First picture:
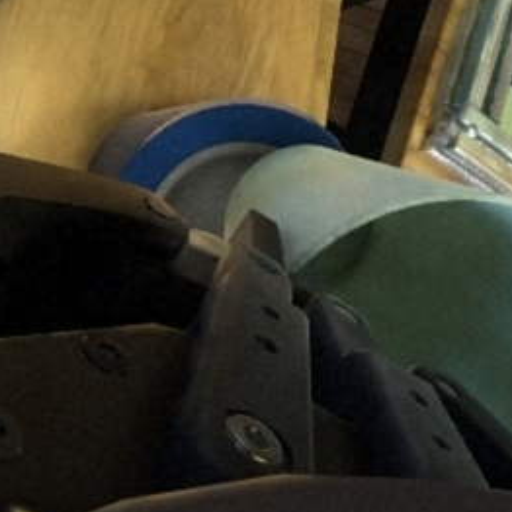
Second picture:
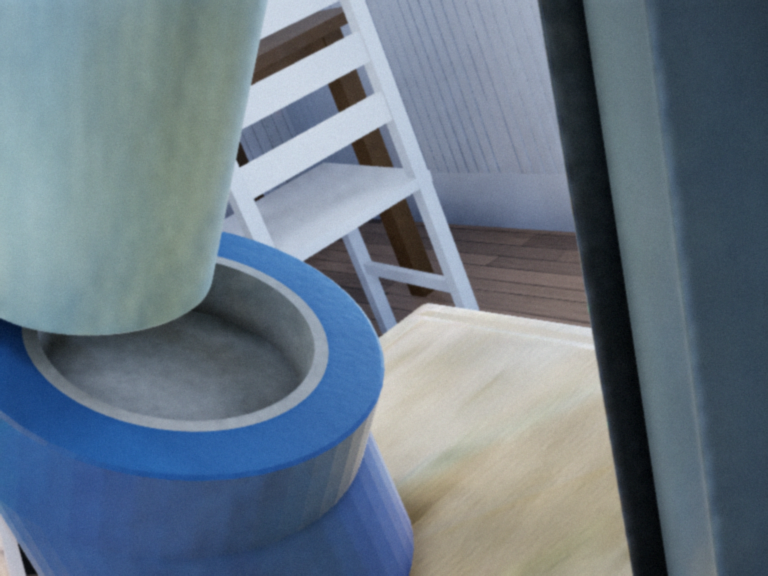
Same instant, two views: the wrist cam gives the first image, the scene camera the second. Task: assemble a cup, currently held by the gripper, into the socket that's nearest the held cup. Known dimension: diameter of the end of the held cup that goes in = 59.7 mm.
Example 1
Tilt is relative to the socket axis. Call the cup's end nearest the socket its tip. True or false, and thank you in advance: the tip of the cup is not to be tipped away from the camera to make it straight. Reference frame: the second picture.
False

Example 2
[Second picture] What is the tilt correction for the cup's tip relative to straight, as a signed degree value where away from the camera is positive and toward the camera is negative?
+7°

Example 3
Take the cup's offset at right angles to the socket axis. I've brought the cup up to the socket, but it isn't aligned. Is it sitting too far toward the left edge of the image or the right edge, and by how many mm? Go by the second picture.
The left edge, 22 mm

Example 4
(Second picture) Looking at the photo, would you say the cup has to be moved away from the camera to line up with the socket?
No

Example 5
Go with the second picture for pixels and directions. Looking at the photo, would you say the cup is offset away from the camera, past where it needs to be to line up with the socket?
Yes

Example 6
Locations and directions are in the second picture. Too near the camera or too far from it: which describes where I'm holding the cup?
Too far from it.

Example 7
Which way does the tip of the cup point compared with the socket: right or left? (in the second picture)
Right
